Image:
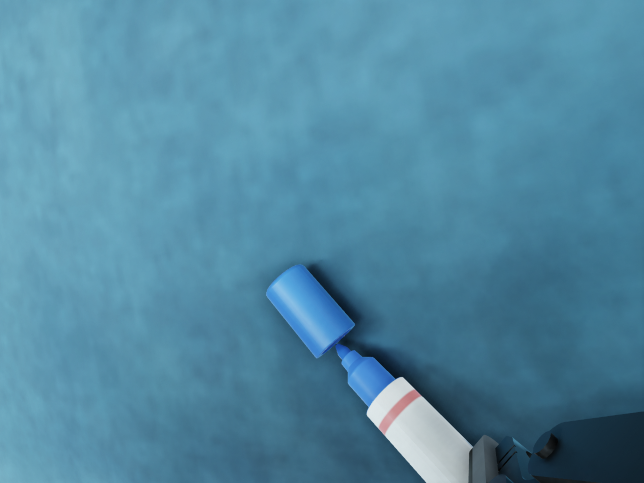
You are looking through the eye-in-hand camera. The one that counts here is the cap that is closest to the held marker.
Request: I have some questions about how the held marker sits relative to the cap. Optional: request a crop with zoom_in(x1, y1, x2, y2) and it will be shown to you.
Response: zoom_in(290, 310, 390, 410)
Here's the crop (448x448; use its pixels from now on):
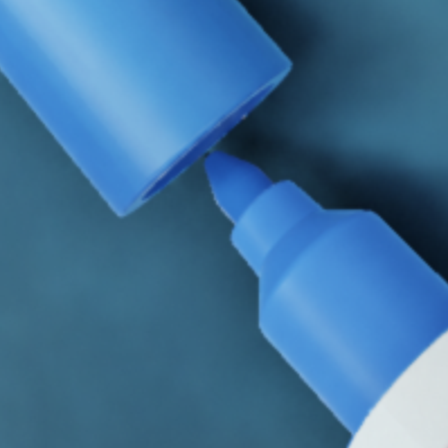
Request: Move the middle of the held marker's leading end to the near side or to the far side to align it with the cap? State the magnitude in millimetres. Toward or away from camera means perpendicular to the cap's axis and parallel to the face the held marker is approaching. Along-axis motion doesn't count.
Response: Can't tell exactly from this view: probably between 9 mm to the near side and 4 mm to the far side. A closer look or another angle would help.
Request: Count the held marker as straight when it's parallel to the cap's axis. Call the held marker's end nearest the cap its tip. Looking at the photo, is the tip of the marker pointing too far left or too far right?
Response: It's pointing too far left.
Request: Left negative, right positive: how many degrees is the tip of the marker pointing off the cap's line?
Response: -3°
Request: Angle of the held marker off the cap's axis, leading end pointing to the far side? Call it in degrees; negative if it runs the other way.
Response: 18
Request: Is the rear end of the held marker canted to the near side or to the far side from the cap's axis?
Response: near side
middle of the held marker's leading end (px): [209, 156]
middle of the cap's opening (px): [207, 141]
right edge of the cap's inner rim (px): [271, 85]
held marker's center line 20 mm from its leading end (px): [375, 332]
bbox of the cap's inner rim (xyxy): [143, 85, 271, 198]
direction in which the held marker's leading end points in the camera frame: [-0.64, -0.56, 0.53]
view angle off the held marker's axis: 69°
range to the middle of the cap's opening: 15.8 cm
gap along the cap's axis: 1 mm
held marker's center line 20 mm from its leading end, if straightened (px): [369, 347]
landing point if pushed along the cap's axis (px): [204, 149]
